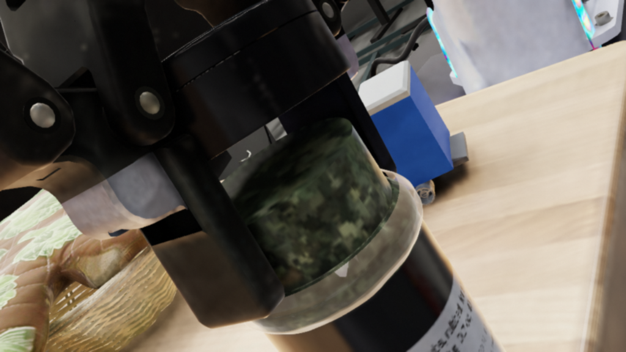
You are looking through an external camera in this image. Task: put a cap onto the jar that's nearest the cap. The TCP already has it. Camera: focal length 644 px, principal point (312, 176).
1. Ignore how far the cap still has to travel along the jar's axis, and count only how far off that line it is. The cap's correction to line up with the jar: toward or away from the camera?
Toward
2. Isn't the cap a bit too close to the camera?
No
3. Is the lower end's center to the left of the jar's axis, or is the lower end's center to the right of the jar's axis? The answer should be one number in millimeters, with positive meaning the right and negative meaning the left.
2.8
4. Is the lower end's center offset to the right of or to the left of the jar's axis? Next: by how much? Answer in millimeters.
right, 2.8 mm
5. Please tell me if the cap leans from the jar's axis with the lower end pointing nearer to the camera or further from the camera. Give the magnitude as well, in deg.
nearer, 12 degrees
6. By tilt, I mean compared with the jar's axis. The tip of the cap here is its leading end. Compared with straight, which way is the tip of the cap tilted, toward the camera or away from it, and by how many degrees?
Toward the camera, 12°
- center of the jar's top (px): (271, 173)
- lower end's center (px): (255, 128)
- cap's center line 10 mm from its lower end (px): (229, 89)
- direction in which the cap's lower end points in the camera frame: [0.53, 0.84, 0.13]
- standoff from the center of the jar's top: 9.8 mm
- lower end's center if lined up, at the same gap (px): (246, 137)
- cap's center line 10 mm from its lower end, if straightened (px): (228, 90)
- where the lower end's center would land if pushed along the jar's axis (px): (279, 163)
